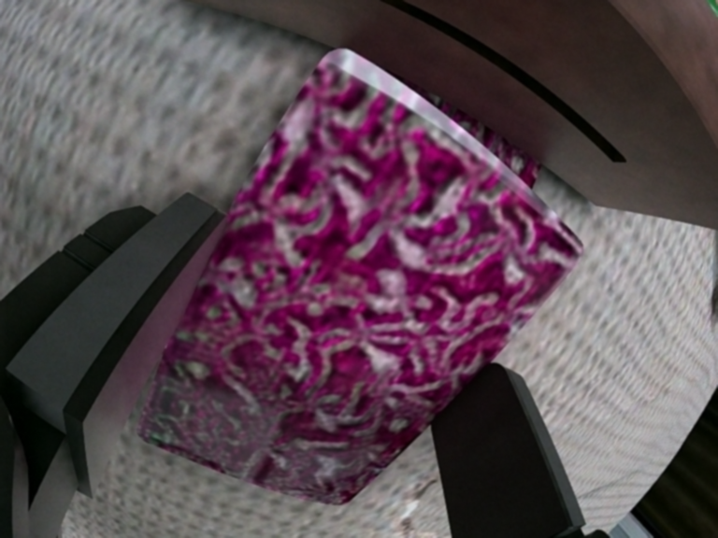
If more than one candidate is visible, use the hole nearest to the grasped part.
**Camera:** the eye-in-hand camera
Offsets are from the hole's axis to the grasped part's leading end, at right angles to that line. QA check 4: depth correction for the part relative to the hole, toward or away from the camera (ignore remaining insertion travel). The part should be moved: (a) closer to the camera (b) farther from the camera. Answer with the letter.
a
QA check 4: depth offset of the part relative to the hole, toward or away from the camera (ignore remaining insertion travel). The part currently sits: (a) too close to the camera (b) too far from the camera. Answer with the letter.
b
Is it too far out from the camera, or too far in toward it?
Too far out from the camera, 3.9 mm.
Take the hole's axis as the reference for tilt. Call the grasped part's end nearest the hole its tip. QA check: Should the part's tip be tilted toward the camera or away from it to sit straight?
The tip should be tilted 2.3° away from the camera.
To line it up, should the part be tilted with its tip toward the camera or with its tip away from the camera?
Tilt it 2.3° with its tip away from the camera.
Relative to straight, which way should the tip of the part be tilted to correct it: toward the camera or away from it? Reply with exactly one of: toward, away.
away
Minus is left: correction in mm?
-2.1 mm
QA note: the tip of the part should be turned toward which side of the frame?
Left
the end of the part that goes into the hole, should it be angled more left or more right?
left
